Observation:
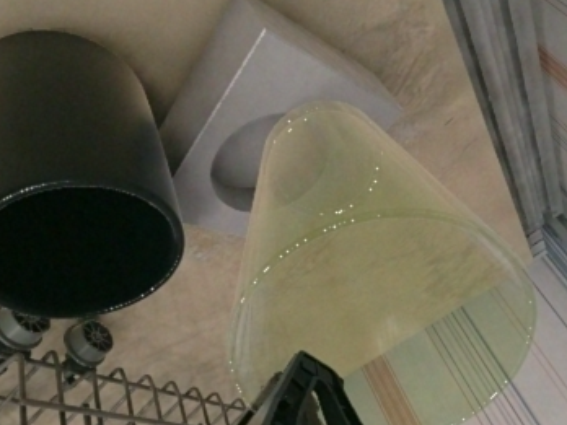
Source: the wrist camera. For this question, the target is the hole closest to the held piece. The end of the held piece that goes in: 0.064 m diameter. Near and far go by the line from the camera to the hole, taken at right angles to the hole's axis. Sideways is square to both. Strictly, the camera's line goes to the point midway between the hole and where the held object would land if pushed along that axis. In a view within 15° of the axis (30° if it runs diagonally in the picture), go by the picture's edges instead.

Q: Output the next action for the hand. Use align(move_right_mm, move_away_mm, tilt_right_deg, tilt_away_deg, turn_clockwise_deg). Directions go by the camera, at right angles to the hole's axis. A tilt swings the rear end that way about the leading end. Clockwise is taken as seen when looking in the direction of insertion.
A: align(-24.8, 7.0, 6, 26, 0)
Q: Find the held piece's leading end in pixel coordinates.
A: [323, 162]
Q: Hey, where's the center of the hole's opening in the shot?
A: [271, 167]
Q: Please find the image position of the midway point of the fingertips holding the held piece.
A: [301, 369]
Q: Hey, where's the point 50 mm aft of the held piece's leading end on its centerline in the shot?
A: [336, 204]
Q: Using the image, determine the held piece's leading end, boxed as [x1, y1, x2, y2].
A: [262, 99, 383, 217]
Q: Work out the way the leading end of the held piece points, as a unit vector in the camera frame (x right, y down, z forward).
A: [-0.07, -0.54, 0.84]
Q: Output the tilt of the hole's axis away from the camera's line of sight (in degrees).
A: 45°
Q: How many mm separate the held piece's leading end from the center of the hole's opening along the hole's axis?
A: 22.1 mm
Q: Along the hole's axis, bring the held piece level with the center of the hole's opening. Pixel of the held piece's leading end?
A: [307, 135]
